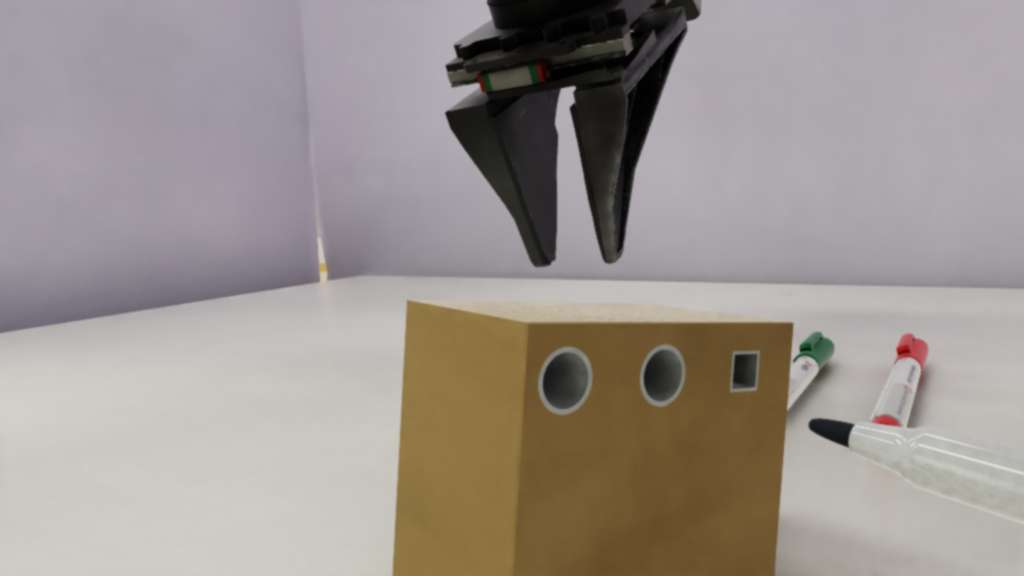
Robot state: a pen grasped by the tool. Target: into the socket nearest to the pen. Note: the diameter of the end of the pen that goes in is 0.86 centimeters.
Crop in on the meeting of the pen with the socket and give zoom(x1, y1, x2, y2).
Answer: zoom(514, 66, 1024, 576)
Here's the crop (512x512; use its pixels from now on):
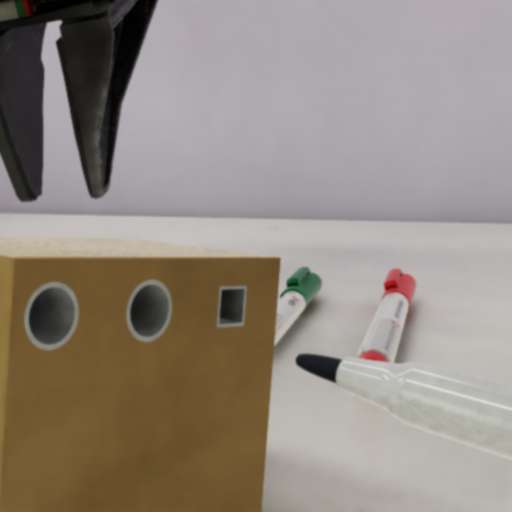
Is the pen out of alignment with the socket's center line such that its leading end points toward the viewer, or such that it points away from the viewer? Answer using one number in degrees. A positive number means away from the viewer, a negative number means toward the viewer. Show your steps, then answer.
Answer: If it were straight, the pen would be seen about 56° from end-on
It's seen about 62° from end-on
Its tail end leans 62 - 56 = 6° away from the viewer, so its leading end points toward the viewer
Final answer: -6
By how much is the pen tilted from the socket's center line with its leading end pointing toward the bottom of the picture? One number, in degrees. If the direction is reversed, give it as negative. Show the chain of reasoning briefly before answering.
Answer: Leading end at (296, 358)
20 mm back along its center line: (443, 401)
If it were straight, that would be at (436, 393)
The difference has a component of 6.9 px toward the bottom of the picture
At about 8.12 px/mm, that's 6.9 / 8.12 = 0.8 mm
Its tail end leans asin(0.8 / 20) = 2° that way, so its leading end points toward the top of the picture
Final answer: -2
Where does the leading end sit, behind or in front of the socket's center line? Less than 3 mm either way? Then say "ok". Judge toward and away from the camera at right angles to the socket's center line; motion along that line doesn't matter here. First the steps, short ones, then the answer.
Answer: Leading end at (296, 358), socket at (149, 310)
Gap along the axis ≈ 30.8 mm
Pushed straight in, it lands at (144, 321)
Its miss has a component of 2.5 px toward the viewer
Scale that way ≈ 4.08 px/mm
Offset = 2.5 / 4.08 = 0.6 mm
Final answer: ok
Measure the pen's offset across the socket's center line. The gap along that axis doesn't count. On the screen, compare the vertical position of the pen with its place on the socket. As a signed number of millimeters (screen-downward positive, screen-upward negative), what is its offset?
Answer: +2.1 mm
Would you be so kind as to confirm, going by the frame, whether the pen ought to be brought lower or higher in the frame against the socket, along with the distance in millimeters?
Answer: Higher, 2.1 mm
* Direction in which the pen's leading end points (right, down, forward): [-0.64, -0.14, 0.76]
